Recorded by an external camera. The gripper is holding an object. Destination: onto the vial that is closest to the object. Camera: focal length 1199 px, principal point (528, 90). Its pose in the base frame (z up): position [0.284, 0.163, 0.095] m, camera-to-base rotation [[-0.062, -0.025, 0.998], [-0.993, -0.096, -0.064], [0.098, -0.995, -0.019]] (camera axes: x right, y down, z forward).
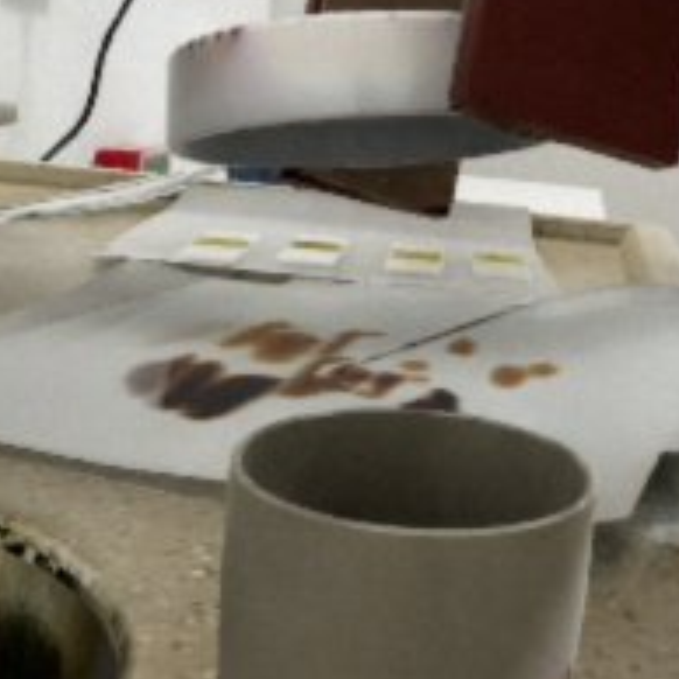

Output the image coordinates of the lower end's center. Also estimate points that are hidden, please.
(372, 145)
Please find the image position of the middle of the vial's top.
(416, 460)
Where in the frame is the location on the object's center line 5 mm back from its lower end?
(370, 99)
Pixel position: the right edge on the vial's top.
(597, 472)
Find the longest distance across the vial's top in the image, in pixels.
367
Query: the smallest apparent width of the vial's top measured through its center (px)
124
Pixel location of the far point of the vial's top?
(416, 406)
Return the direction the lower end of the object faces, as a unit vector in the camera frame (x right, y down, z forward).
[0.06, 0.98, -0.17]
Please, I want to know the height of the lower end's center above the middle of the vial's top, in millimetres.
33
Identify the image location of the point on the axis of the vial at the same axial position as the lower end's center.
(446, 153)
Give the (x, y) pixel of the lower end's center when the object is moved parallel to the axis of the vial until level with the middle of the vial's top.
(343, 447)
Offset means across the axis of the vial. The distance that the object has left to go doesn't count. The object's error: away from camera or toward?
Away from the camera.
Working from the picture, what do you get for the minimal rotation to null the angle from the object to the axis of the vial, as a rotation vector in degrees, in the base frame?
[9, -11, 0]
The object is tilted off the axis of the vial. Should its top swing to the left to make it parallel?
no
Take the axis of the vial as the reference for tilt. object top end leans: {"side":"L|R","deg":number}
{"side":"L","deg":8}
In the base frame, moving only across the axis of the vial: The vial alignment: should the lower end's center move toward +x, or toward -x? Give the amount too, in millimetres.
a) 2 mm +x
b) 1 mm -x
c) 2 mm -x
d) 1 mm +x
c
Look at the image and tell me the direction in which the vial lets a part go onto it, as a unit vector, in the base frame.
[0.00, 0.00, -1.00]
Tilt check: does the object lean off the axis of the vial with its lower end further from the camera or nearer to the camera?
nearer
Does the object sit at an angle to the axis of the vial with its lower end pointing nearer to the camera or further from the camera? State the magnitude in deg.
12 degrees nearer
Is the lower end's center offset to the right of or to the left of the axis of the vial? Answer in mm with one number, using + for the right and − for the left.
-8
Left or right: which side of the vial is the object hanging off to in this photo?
left
